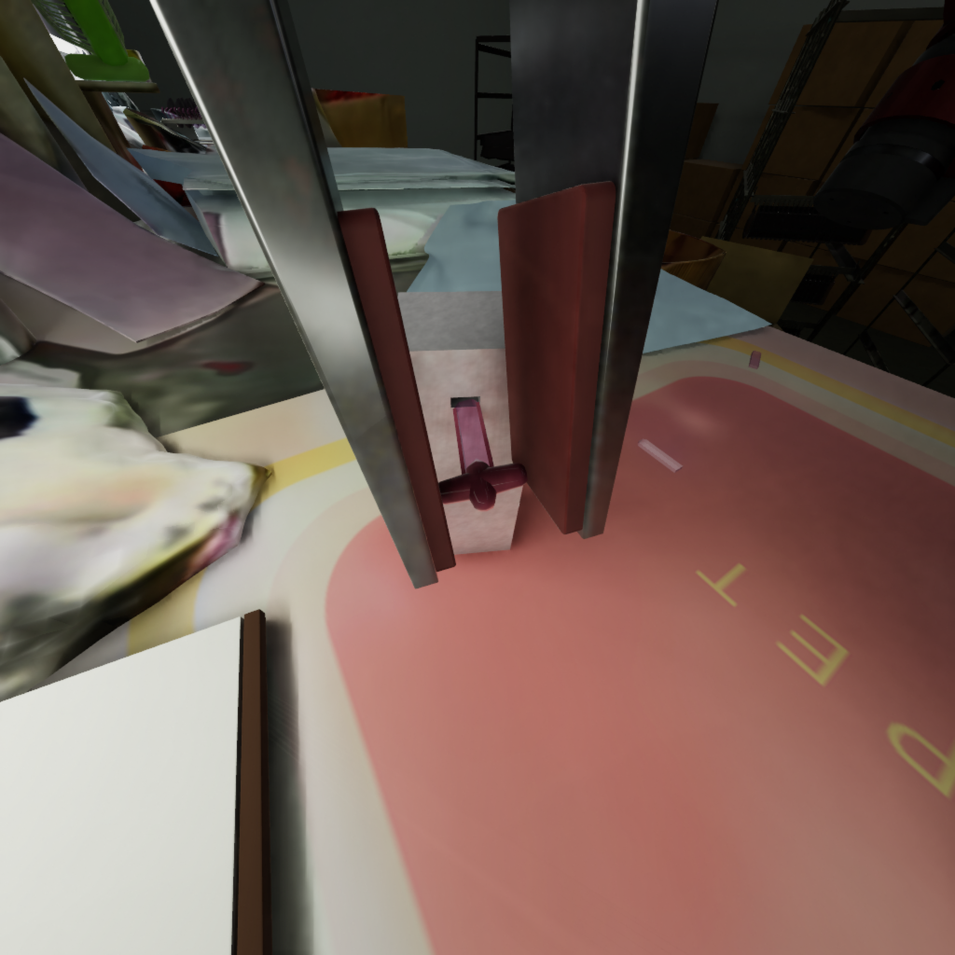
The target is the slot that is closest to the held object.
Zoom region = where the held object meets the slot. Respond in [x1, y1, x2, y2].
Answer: [390, 330, 550, 490]
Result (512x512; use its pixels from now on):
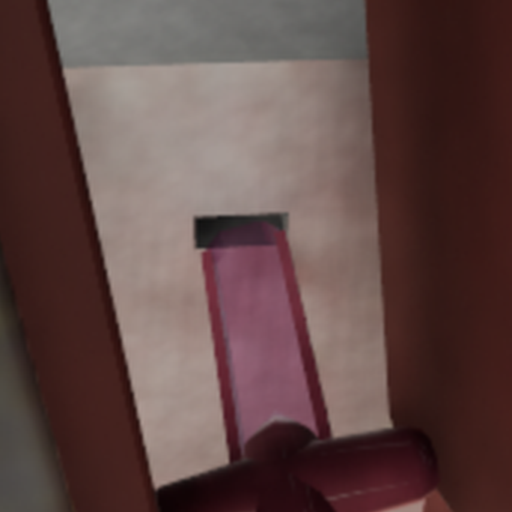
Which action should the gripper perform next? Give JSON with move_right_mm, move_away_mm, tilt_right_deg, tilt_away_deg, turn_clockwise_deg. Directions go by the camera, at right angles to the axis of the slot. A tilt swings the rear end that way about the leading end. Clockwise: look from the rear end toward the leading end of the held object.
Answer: {"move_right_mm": -0.1, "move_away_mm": 0.1, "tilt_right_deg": -1, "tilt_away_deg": 0, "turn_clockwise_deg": 14}
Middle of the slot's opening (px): (241, 231)
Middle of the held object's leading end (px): (243, 236)
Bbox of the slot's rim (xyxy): [193, 212, 288, 249]
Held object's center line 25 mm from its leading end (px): (289, 487)
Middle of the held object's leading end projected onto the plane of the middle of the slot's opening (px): (242, 229)
